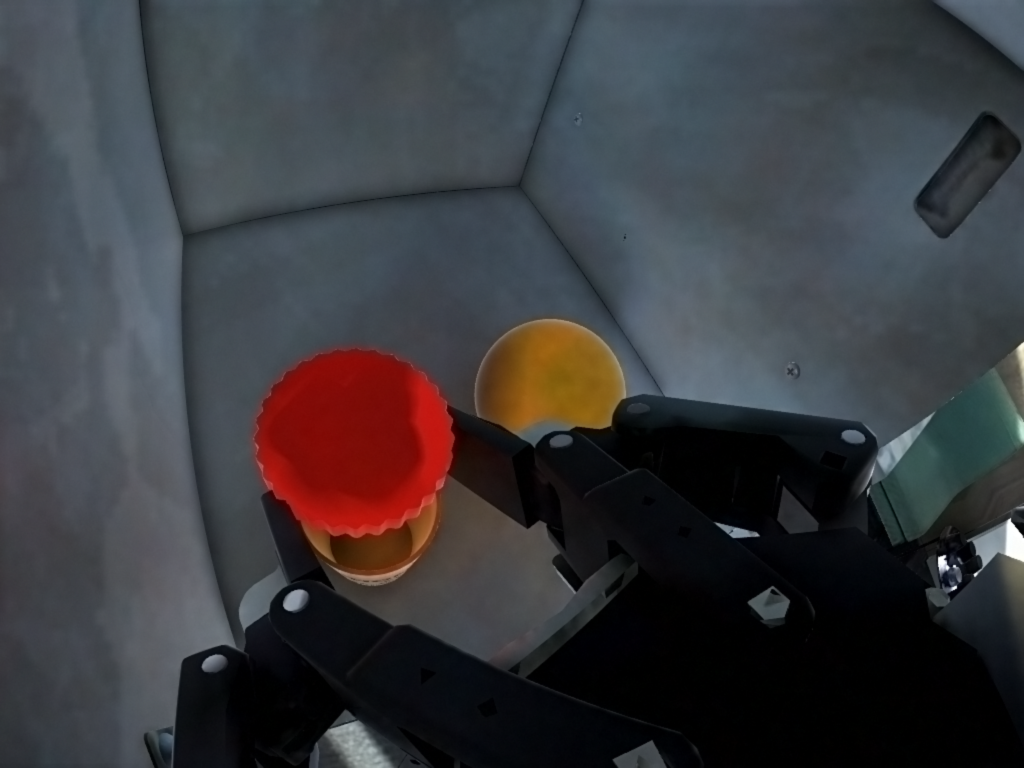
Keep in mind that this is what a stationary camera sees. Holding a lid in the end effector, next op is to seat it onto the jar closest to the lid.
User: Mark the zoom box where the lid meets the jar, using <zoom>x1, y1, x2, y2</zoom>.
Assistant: <zoom>240, 330, 560, 650</zoom>
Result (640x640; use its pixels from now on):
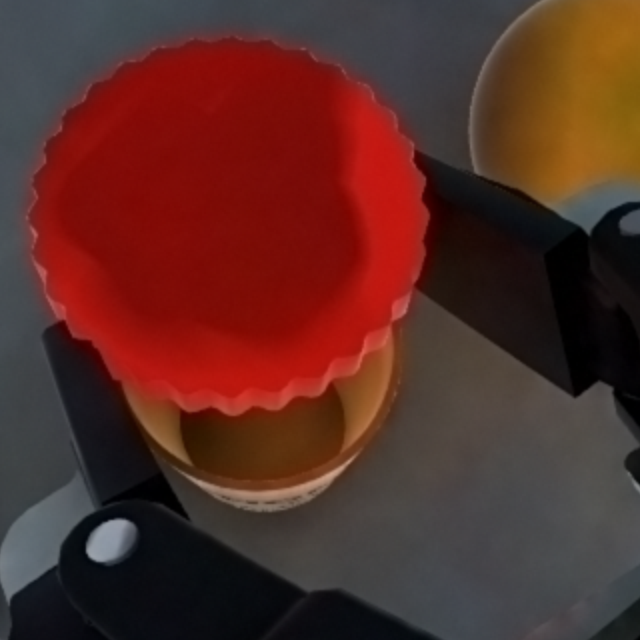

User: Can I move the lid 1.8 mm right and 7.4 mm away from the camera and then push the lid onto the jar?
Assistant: No. That move goes the wrong way. Shift the lid 1.8 mm right and 7.4 mm towards the camera. Then push it straight on.

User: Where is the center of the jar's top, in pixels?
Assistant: [253, 342]

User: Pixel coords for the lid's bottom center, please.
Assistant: [229, 226]

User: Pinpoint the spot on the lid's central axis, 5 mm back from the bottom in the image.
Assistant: [227, 207]

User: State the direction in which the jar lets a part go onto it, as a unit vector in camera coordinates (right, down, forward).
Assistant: [-0.25, 0.53, 0.81]

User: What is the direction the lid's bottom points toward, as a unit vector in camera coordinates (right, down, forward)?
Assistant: [-0.25, 0.56, 0.79]

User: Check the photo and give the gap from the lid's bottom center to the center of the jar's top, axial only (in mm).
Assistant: 25.5 mm

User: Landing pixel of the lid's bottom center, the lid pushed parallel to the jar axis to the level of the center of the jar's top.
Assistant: [236, 297]

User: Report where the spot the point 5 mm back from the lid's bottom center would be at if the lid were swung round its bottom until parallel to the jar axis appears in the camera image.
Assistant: [227, 209]
